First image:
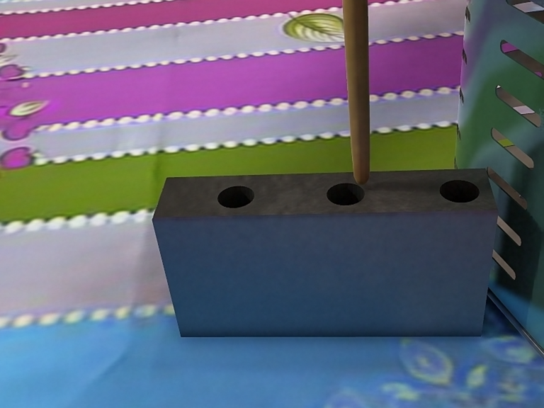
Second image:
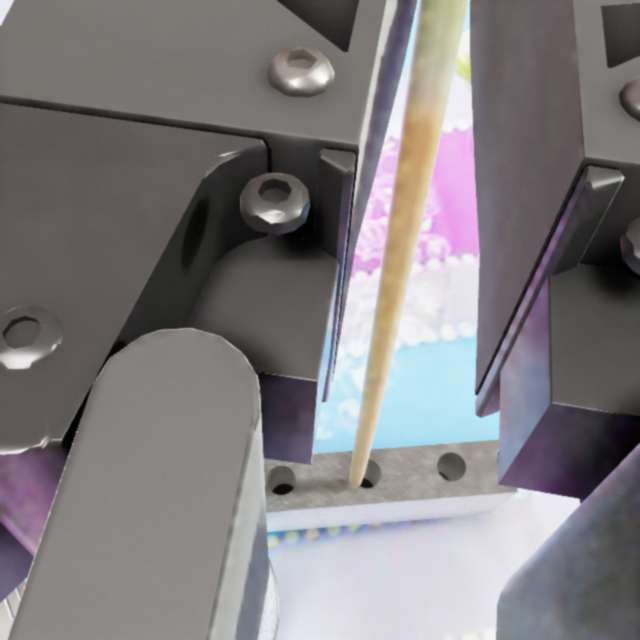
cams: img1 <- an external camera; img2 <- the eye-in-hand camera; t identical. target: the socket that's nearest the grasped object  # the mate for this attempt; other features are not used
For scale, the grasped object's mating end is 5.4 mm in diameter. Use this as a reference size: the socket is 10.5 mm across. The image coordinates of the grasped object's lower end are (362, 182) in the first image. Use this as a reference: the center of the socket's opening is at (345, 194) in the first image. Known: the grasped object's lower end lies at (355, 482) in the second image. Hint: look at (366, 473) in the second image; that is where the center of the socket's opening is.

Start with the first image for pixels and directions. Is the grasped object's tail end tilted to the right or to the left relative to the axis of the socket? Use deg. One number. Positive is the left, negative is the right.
1

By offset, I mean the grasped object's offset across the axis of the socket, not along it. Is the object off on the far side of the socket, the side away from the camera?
Yes

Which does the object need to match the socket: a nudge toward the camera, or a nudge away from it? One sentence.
It needs a nudge toward the camera.

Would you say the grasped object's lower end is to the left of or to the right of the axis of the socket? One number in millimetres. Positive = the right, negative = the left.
5

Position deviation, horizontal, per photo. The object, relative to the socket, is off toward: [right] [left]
Right

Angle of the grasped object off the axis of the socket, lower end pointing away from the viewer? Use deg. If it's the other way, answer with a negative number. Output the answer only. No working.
7

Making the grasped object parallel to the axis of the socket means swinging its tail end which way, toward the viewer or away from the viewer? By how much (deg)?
7 degrees away

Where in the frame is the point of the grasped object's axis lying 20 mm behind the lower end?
(360, 125)

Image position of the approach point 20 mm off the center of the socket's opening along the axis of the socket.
(343, 132)

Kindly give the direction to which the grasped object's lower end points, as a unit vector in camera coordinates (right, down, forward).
[0.11, 0.71, 0.69]

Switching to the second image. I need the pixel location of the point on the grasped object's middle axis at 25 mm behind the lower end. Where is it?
(359, 458)

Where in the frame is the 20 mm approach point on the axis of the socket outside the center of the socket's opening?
(370, 460)

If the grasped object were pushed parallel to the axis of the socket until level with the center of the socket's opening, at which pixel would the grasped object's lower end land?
(354, 483)

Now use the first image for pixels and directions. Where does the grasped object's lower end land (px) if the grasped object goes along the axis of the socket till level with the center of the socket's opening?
(362, 186)

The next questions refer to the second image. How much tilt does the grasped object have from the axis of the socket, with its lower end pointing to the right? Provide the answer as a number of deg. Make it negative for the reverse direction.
0

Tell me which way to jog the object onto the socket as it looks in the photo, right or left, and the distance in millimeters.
Right, 4 millimeters

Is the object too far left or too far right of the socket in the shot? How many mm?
Left, 4 mm
